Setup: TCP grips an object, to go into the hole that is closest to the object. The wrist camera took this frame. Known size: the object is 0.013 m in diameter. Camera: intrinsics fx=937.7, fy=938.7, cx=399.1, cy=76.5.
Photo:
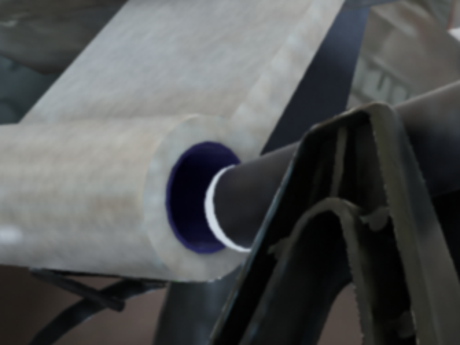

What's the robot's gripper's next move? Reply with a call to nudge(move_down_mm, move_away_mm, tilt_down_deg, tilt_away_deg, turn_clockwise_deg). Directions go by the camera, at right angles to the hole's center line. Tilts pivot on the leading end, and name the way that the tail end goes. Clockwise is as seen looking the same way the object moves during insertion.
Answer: nudge(-2.1, -0.6, 14, 4, 0)
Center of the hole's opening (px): (209, 197)
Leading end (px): (231, 211)
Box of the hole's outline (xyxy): [169, 146, 245, 248]
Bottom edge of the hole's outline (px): (206, 249)
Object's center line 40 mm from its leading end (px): (436, 142)
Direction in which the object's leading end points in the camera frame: [-0.75, 0.30, 0.58]
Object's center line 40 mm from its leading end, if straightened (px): (454, 218)
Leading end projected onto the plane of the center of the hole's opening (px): (211, 211)
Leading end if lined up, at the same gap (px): (229, 197)
